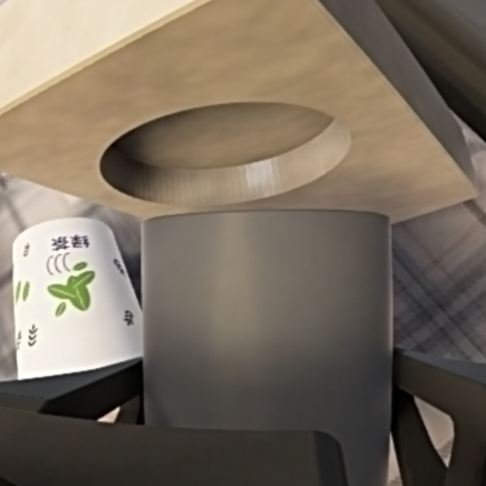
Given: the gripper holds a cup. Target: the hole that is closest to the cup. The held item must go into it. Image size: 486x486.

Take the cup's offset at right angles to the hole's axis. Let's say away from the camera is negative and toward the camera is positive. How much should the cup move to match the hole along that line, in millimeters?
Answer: +8.8 mm
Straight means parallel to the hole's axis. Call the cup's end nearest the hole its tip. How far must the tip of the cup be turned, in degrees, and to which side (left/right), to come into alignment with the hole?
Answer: 7 degrees, left
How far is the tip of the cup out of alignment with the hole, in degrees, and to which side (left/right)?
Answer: 7 degrees, right
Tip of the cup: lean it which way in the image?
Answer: Left
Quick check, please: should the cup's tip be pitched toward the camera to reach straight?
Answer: No
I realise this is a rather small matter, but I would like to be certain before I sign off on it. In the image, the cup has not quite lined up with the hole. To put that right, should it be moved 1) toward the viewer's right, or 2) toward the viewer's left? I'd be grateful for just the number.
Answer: 2
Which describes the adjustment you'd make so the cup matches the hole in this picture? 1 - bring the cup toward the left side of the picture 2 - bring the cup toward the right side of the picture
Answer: 1
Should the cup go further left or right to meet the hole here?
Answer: left
